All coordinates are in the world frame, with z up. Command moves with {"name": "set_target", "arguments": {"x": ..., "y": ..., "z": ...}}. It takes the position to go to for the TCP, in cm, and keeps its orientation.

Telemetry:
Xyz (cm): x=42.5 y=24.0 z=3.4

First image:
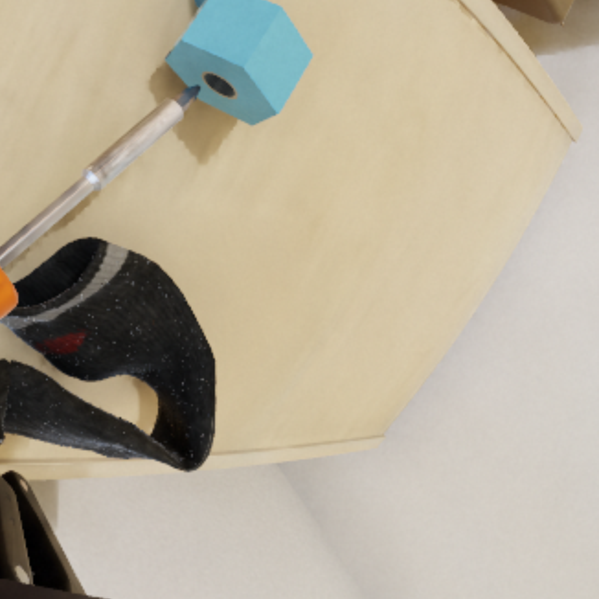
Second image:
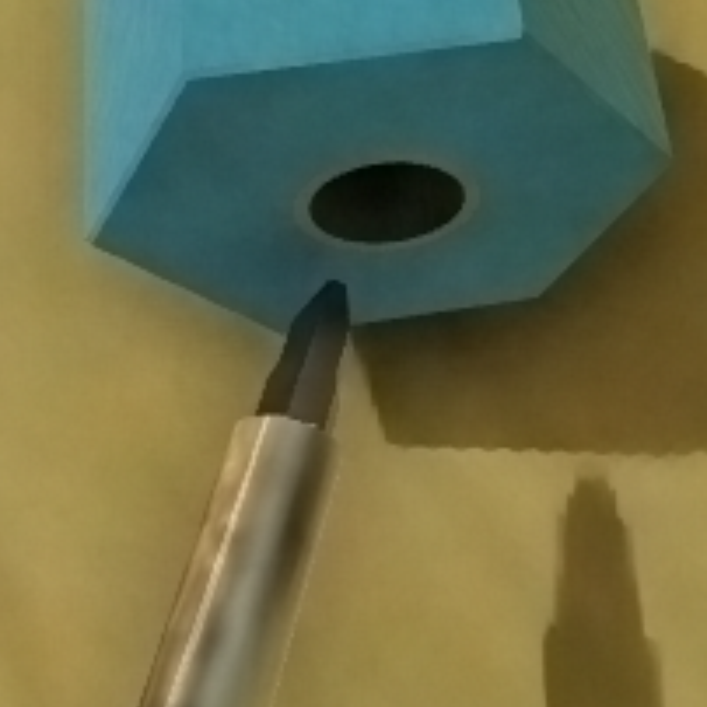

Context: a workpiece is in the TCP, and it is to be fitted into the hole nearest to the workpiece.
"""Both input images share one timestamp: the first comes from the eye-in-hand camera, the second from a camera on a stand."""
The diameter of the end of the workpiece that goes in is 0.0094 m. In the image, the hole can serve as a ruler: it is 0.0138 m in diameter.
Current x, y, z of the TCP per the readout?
x=42.5 y=24.0 z=3.4
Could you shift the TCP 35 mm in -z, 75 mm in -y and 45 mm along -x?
{"name": "set_target", "arguments": {"x": 38.0, "y": 16.5, "z": -0.1}}
